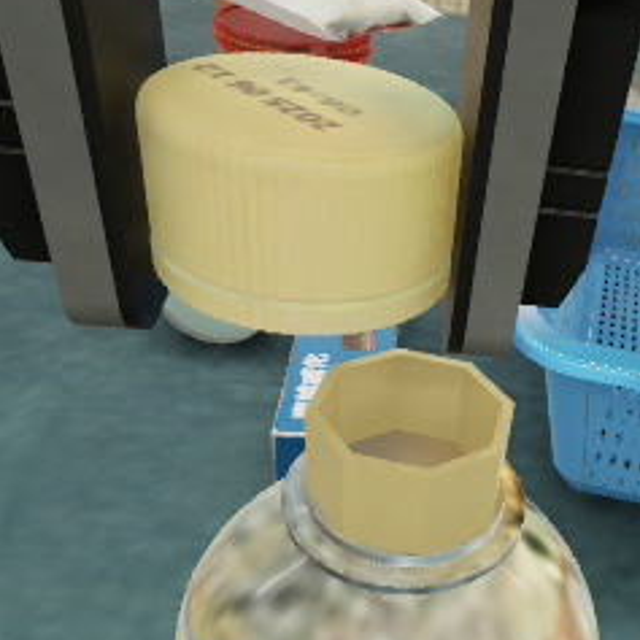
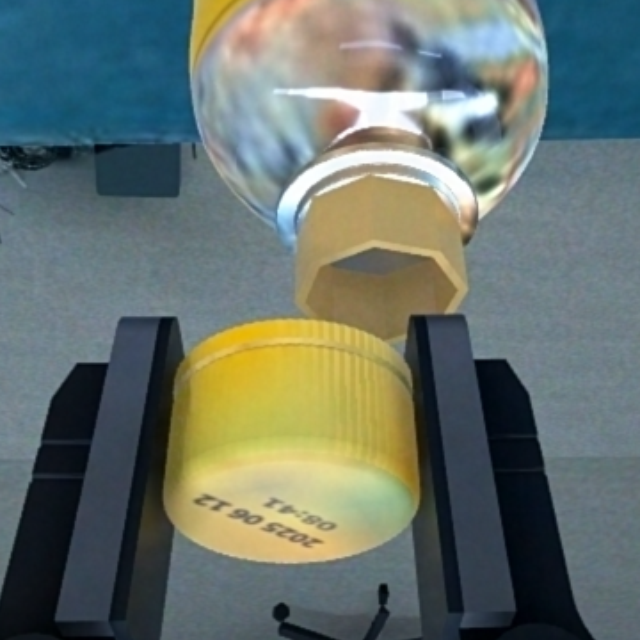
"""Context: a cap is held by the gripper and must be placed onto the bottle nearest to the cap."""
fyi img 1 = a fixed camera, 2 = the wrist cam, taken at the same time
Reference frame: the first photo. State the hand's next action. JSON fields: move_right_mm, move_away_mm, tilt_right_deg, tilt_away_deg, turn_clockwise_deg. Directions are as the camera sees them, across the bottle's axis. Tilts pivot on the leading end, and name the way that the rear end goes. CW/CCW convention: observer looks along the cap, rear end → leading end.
{"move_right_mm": 12.1, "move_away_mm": -3.2, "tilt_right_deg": -1, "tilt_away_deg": 0, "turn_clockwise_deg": 0}

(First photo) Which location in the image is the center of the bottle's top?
(413, 406)

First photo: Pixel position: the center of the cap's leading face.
(308, 259)

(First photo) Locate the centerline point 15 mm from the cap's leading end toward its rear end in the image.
(307, 116)

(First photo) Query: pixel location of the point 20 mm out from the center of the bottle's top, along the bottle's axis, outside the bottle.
(424, 255)

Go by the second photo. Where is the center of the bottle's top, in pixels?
(381, 296)

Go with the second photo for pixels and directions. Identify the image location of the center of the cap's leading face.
(294, 387)

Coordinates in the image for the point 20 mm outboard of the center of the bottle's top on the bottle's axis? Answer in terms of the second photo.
(387, 420)

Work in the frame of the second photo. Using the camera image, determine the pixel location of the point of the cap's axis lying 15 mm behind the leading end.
(292, 500)

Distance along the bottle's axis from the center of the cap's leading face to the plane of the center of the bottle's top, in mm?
17.0 mm

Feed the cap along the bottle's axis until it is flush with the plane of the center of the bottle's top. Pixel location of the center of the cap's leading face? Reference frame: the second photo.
(297, 283)

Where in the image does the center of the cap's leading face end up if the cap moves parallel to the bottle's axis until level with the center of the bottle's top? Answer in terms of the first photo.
(312, 386)
